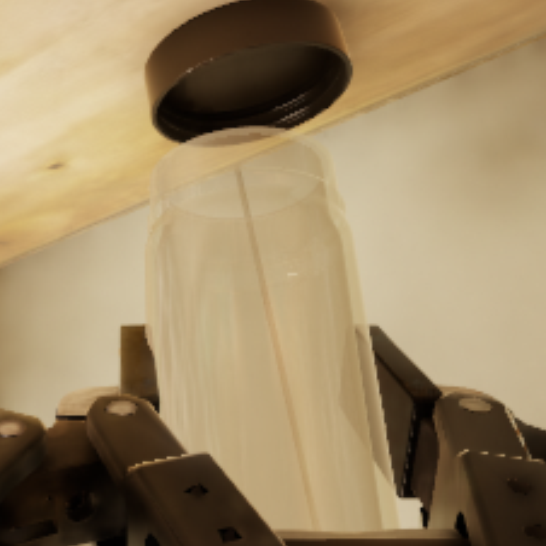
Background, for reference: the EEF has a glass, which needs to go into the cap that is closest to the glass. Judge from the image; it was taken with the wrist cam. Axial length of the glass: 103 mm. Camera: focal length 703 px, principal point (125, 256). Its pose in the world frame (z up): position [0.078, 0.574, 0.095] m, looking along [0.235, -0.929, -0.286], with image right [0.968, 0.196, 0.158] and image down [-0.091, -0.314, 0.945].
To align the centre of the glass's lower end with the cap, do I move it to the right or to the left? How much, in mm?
6.6 mm right

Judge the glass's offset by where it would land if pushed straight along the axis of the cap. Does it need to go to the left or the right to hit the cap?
right

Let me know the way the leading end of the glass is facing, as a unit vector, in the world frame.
[0.17, -0.11, -0.98]

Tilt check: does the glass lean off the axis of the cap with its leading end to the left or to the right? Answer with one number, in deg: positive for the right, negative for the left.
6

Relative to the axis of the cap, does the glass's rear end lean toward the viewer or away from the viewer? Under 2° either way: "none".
Toward

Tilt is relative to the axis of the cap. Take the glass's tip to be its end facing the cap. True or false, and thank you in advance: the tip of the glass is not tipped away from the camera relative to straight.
False

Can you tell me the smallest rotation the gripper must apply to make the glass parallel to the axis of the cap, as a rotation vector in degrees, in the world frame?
[7, 10, 0]

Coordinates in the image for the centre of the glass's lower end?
(240, 180)

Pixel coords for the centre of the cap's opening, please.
(250, 101)

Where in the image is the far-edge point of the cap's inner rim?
(257, 139)

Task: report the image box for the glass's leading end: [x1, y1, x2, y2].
[149, 126, 334, 222]

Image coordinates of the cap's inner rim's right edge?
(348, 75)

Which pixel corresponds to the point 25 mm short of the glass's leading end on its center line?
(248, 273)

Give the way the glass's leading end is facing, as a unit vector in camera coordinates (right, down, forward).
[-0.01, -0.90, 0.43]

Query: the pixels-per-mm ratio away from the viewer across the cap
1.8

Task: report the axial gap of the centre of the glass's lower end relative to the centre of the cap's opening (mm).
19.8

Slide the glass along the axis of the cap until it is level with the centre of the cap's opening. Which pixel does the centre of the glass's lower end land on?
(224, 108)

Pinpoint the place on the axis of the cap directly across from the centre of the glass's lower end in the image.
(267, 173)
